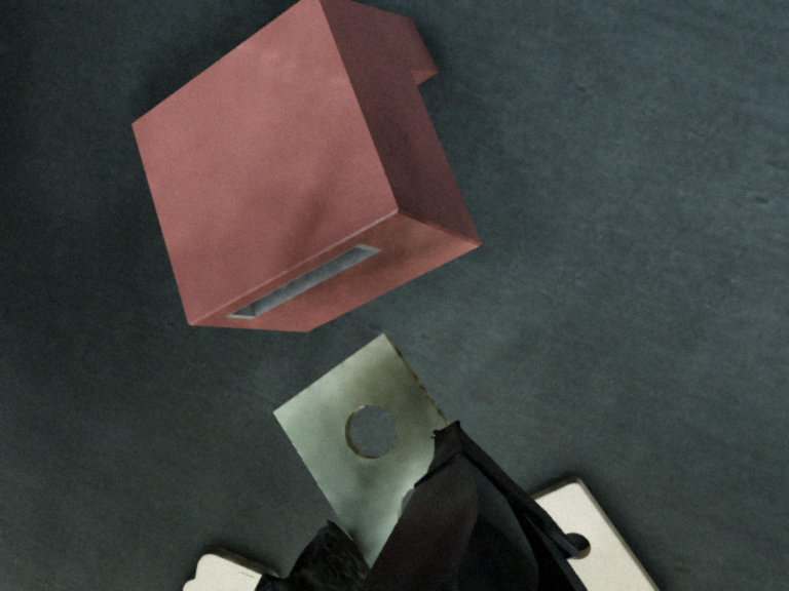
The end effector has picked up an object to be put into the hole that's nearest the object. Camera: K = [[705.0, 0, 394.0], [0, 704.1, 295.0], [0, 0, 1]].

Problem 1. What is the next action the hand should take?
Tilt the object's back end 14° left, pivoting on its leading end. Turn it 14° counterclockwise, as seen from its back end. Shift the object 2.3 mm to the near side. Then push it straight in.

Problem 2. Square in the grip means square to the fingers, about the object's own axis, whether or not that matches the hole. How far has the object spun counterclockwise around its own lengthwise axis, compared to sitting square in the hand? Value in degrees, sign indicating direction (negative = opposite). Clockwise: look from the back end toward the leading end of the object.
-15

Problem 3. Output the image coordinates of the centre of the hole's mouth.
(302, 284)

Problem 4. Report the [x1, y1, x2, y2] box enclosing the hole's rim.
[230, 247, 376, 316]

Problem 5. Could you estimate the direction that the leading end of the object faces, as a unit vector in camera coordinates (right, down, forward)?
[-0.56, -0.80, 0.22]

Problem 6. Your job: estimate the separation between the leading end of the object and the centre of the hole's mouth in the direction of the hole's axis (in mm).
20.5

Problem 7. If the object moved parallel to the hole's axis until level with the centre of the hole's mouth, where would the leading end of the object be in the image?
(301, 287)

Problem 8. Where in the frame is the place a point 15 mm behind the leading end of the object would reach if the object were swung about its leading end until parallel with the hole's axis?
(351, 438)
